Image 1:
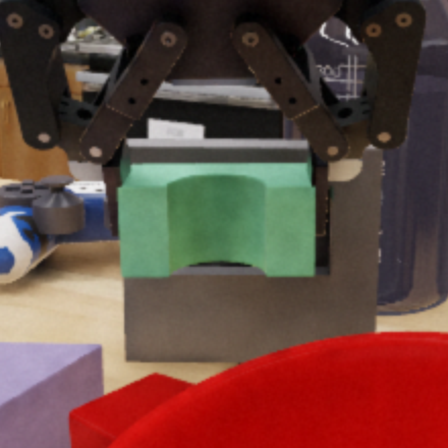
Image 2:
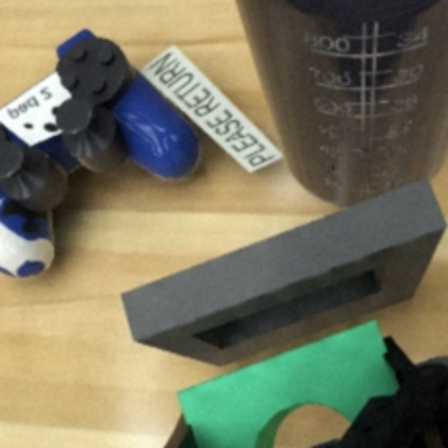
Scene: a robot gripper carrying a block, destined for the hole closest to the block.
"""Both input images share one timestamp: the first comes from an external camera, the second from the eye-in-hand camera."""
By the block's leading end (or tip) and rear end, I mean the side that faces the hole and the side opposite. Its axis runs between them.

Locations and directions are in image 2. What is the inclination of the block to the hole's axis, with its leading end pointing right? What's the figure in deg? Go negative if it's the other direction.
0

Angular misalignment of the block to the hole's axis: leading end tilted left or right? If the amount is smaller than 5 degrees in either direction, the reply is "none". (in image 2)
none

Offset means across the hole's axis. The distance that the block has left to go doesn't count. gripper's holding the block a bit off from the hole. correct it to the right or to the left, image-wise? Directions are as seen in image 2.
to the right

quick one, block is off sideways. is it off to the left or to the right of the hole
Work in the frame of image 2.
to the left

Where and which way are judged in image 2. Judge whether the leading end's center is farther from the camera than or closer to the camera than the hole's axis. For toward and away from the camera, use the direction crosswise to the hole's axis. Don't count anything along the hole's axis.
closer

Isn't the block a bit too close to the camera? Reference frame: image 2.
Yes
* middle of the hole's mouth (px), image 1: [243, 230]
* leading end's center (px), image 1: [221, 205]
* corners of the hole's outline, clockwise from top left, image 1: [154, 184], [333, 186], [330, 275], [156, 274]
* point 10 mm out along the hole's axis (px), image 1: [243, 237]
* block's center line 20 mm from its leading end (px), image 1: [219, 219]
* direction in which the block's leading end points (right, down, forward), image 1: [0.00, -0.23, 0.97]
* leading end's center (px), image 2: [282, 360]
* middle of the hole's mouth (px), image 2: [293, 311]
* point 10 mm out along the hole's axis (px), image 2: [301, 334]
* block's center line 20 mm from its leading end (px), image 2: [299, 410]
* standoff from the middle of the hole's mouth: 20.3 mm
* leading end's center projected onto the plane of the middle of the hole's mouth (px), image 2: [266, 310]
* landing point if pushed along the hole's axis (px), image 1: [223, 193]
